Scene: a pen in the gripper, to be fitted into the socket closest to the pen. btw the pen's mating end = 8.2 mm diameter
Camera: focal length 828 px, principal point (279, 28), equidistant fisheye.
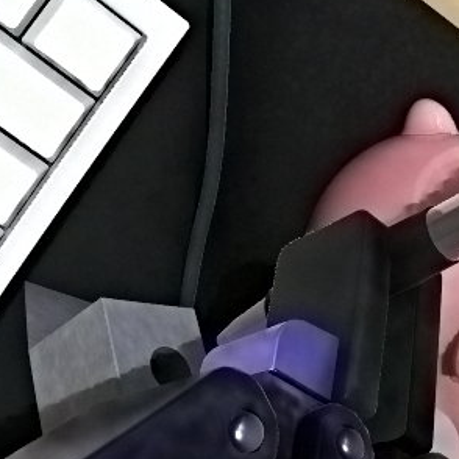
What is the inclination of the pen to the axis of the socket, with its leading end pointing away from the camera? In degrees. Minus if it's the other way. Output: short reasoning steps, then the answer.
If it were straight, the pen would be seen about 49° from end-on
It's seen about 48° from end-on
Its back end leans 49 - 48 = 1° nearer to the camera, so its leading end points further from the camera
Final answer: +1
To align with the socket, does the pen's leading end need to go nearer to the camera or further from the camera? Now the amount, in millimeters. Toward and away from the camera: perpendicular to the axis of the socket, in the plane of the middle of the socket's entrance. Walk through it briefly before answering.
Leading end at (223, 342), socket at (171, 369)
Gap along the axis ≈ 14.6 mm
Pushed straight in, it lands at (179, 368)
Its miss has a component of 7.5 px further from the camera
Scale that way ≈ 3.27 px/mm
Offset = 7.5 / 3.27 = 2.3 mm
Final answer: 2.3 mm nearer
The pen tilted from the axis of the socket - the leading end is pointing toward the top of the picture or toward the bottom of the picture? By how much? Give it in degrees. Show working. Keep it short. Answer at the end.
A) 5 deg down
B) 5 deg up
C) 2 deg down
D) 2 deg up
Leading end at (223, 342)
50 mm back along its center line: (422, 247)
If it were straight, that would be at (411, 223)
The difference has a component of 26.2 px toward the bottom of the picture
At about 5.78 px/mm, that's 26.2 / 5.78 = 4.5 mm
Its back end leans asin(4.5 / 50) = 5° that way, so its leading end points toward the top of the picture
Final answer: B
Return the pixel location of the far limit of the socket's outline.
(186, 361)
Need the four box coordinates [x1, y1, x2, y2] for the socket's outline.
[150, 346, 191, 393]
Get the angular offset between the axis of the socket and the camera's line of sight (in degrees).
45
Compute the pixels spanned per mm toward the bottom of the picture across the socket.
4.7
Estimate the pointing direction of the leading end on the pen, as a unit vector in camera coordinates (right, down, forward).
[-0.71, 0.53, 0.47]
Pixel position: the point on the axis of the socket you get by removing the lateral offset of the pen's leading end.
(215, 343)
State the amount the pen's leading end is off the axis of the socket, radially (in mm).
2.4
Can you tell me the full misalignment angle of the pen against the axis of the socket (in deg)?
5
